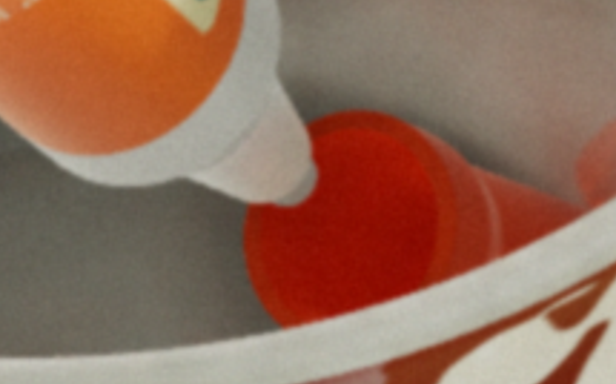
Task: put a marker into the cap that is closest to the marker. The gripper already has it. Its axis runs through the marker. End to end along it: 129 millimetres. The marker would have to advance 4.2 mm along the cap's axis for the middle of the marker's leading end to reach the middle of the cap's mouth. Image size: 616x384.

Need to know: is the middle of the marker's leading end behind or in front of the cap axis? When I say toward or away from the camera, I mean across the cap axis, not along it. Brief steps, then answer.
Leading end at (293, 182), cap at (348, 229)
Gap along the axis ≈ 4.2 mm
Pushed straight in, it lands at (326, 191)
Its miss has a component of 30.7 px away from the viewer
Scale that way ≈ 13.72 px/mm
Offset = 30.7 / 13.72 = 2.2 mm
Final answer: behind

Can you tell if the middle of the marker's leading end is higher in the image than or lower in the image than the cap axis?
higher

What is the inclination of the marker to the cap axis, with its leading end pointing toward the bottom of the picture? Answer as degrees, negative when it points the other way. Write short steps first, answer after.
Leading end at (293, 182)
30 mm back along its center line: (111, 19)
If it were straight, that would be at (31, 106)
The difference has a component of 104.6 px toward the top of the picture
At about 17.63 px/mm, that's 104.6 / 17.63 = 5.9 mm
Its tail end leans asin(5.9 / 30) = 11° that way, so its leading end points toward the bottom of the picture
Final answer: +11

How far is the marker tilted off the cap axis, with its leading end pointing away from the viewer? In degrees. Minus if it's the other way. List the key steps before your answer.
Leading end at (293, 182)
30 mm back along its center line: (111, 19)
If it were straight, that would be at (31, 106)
The difference has a component of 45.5 px toward the viewer
At about 14.56 px/mm, that's 45.5 / 14.56 = 3.1 mm
Its tail end leans asin(3.1 / 30) = 6° that way, so its leading end points away from the viewer
Final answer: +6
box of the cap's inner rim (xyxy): [260, 130, 437, 329]
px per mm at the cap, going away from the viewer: 13.8
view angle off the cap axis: 30 degrees
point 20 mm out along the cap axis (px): (183, 183)
